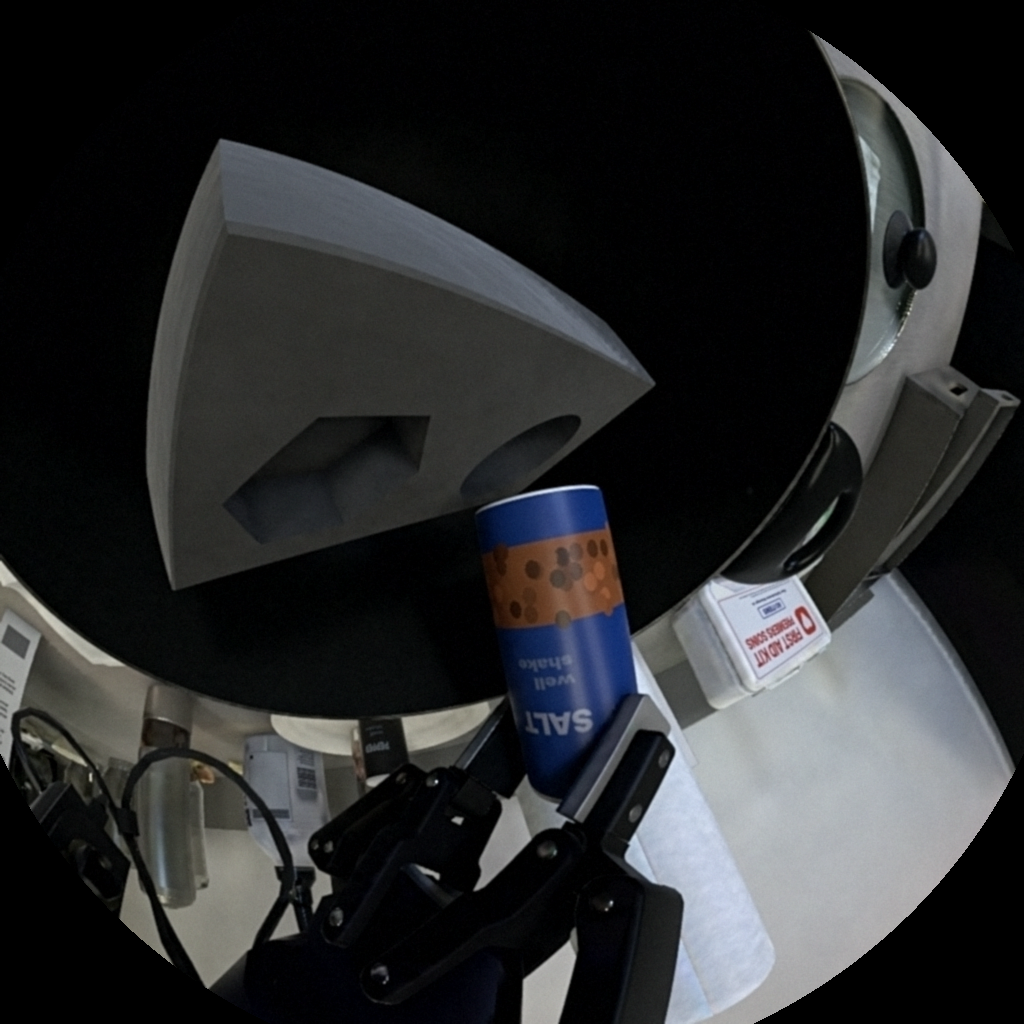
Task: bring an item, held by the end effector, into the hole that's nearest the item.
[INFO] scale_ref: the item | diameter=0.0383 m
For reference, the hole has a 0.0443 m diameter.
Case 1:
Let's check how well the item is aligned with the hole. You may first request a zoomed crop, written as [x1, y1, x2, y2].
[320, 250, 920, 850]
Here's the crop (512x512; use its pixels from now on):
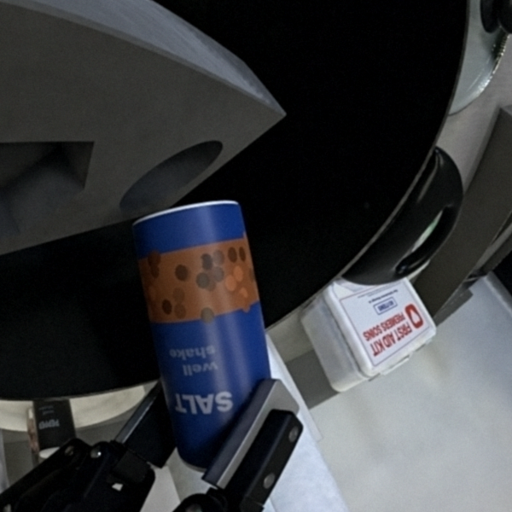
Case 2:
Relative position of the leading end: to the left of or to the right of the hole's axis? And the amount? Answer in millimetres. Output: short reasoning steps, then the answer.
Leading end at (185, 215), hole at (172, 177)
Gap along the axis ≈ 14.7 mm
Pushed straight in, it lands at (163, 180)
Its miss has a component of 8.6 px left
Scale that way ≈ 2.76 px/mm
Offset = 8.6 / 2.76 = 3.1 mm
Answer: left, 3.1 mm
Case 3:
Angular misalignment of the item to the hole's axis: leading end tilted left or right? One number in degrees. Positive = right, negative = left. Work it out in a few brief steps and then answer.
Leading end at (185, 215)
50 mm back along its center line: (212, 354)
If it were straight, that would be at (259, 335)
The difference has a component of 49.8 px left
At about 2.87 px/mm, that's 49.8 / 2.87 = 17.4 mm
Its rear end leans asin(17.4 / 50) = 20° that way, so its leading end points right
Answer: +20
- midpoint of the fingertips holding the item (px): (227, 385)
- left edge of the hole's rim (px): (121, 210)
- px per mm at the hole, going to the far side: 0.7
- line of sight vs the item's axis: 81°
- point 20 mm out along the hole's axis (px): (201, 223)
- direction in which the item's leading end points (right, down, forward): [-0.19, -0.97, 0.14]
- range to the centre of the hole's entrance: 12.2 cm
